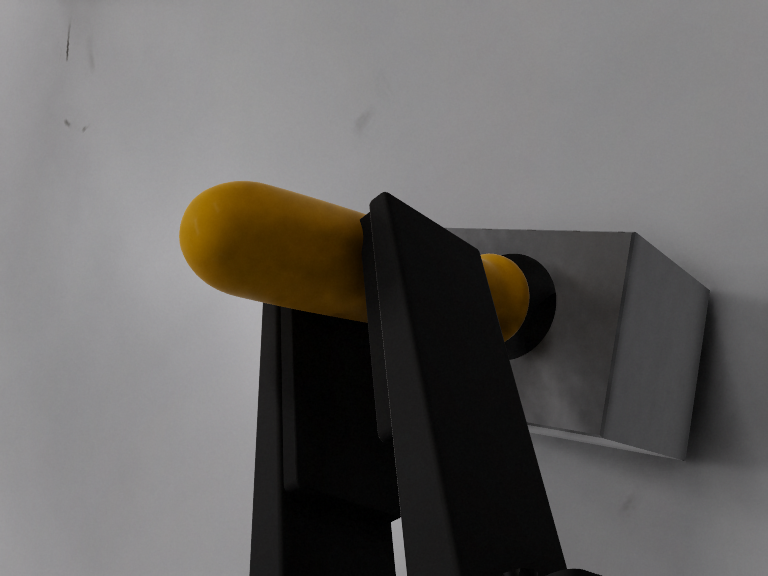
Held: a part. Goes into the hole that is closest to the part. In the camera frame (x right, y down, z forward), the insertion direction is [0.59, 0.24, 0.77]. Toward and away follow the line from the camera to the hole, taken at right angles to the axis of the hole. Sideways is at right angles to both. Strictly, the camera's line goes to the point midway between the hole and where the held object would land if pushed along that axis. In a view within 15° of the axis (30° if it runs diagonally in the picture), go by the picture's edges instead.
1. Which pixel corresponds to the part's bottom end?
(492, 301)

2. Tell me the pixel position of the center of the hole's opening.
(505, 306)

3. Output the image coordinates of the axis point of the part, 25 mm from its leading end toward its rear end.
(416, 282)

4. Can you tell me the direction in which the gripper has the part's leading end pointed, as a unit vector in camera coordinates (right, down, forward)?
[0.66, 0.15, 0.74]

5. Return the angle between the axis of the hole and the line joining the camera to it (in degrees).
32°

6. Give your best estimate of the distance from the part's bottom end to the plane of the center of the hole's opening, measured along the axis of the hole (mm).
5 mm

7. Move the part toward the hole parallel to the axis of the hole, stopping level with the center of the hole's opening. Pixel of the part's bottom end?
(504, 307)

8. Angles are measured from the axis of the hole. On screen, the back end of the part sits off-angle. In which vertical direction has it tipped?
Down

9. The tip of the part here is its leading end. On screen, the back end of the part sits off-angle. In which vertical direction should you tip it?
Up

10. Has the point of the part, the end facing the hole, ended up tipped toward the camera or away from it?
Toward the camera

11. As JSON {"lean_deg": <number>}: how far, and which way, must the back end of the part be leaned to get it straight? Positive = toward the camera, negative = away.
{"lean_deg": 2}
